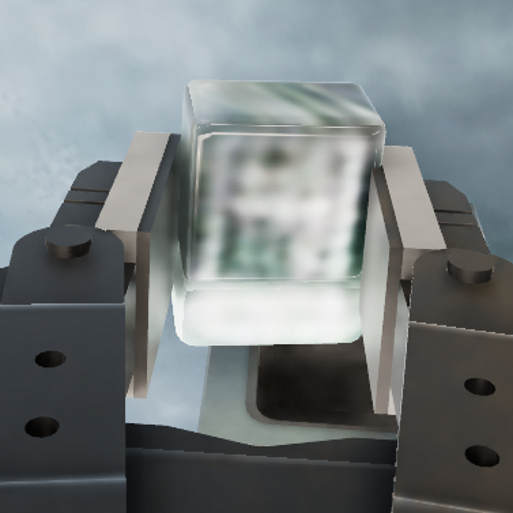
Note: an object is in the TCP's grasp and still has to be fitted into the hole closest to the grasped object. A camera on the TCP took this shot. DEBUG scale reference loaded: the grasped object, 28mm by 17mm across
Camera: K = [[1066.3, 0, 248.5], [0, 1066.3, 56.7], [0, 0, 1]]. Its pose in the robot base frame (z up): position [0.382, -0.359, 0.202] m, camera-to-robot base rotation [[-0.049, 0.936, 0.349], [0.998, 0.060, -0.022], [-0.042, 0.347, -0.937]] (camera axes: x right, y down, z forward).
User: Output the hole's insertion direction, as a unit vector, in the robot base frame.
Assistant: [1.00, 0.00, 0.00]
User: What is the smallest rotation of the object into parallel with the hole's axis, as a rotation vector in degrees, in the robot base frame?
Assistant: [0, 0, 1]
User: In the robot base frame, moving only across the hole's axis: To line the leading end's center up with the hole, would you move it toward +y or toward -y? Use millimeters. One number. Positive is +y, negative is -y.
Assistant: +15.7
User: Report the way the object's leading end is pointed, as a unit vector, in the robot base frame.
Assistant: [1.00, -0.02, 0.01]
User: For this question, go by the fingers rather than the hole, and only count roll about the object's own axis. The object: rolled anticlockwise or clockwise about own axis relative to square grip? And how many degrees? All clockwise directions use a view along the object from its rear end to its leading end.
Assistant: 10° anticlockwise
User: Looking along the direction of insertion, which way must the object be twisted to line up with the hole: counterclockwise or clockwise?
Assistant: clockwise
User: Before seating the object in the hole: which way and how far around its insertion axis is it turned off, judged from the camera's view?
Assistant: counterclockwise 10°
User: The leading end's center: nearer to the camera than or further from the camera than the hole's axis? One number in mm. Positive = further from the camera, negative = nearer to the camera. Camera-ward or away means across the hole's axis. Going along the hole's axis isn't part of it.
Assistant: -2.9
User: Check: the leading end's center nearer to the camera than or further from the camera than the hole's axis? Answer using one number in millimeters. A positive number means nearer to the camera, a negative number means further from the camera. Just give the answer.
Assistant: +2.9
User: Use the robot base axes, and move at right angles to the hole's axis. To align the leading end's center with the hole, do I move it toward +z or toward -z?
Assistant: -z
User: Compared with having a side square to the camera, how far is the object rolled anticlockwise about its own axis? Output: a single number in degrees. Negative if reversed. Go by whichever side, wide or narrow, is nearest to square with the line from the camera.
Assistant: +11
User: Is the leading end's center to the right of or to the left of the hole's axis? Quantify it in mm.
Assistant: 15.5 mm left
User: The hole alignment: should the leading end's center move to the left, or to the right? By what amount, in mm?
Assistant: 15.5 mm right
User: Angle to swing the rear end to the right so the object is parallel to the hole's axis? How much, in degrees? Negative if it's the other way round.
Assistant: -1
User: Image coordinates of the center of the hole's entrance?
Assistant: (360, 380)
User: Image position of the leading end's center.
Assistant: (264, 319)
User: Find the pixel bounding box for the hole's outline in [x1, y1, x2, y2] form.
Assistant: [254, 332, 475, 434]
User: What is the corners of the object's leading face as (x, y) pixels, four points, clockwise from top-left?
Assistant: (171, 291), (340, 288), (363, 349), (178, 353)
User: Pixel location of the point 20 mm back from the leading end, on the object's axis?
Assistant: (274, 201)
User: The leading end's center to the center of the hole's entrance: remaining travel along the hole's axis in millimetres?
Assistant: 11.3 mm
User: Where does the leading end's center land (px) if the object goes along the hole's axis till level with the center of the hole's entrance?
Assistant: (260, 381)
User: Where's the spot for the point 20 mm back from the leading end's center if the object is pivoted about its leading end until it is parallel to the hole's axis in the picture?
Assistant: (271, 201)
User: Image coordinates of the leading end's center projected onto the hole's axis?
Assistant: (367, 318)
